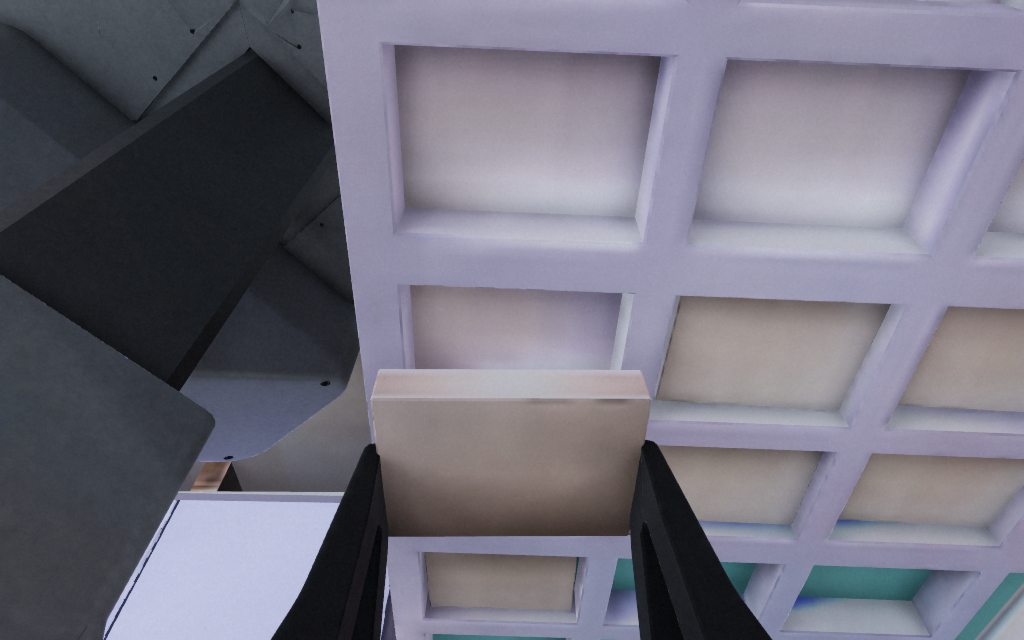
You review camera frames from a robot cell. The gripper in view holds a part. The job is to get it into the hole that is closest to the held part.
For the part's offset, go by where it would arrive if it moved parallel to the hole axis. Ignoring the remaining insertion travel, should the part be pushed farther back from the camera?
Yes.

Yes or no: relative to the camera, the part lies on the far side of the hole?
No

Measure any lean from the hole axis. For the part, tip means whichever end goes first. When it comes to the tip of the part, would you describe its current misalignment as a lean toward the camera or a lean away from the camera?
Away

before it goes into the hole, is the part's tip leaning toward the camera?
no

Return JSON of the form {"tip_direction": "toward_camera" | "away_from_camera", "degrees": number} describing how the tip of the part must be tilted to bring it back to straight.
{"tip_direction": "toward_camera", "degrees": 4.3}

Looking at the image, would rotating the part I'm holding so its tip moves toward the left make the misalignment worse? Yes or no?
Yes
